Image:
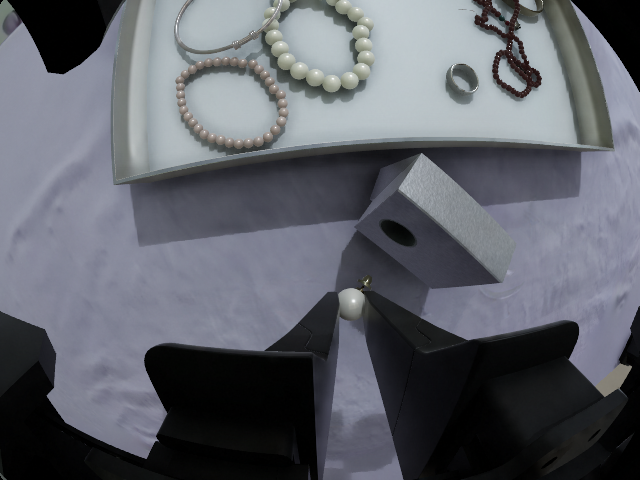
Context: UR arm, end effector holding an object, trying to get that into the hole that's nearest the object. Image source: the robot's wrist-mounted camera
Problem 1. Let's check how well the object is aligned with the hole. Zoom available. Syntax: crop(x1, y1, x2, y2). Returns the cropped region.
crop(300, 190, 460, 350)
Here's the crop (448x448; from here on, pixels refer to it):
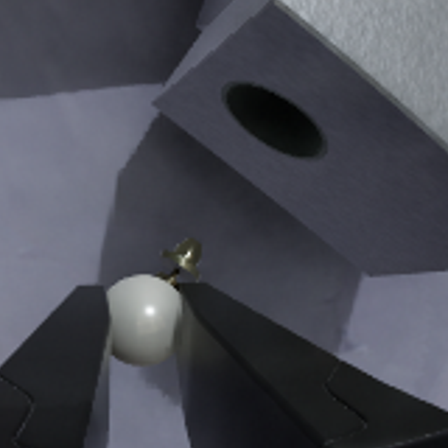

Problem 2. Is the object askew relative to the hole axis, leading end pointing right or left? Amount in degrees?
0 degrees

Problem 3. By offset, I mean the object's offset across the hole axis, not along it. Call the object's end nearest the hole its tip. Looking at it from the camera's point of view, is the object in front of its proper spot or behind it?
behind

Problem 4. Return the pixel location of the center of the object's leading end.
[196, 241]

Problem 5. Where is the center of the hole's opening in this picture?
[273, 122]

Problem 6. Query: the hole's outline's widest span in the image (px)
112 px

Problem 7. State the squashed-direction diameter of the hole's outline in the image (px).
48 px

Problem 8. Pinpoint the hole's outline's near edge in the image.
[287, 100]

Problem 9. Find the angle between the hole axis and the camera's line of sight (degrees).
65 degrees

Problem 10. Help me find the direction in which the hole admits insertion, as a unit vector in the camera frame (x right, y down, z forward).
[0.58, -0.77, 0.25]

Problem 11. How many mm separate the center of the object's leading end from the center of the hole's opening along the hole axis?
21 mm

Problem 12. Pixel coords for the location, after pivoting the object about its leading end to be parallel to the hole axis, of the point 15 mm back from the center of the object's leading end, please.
[138, 326]

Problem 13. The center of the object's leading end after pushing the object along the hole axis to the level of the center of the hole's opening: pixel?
[269, 128]

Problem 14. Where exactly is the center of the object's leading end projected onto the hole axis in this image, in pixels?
[199, 237]

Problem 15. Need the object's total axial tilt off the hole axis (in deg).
0 degrees

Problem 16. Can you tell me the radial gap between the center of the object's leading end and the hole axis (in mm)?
3 mm
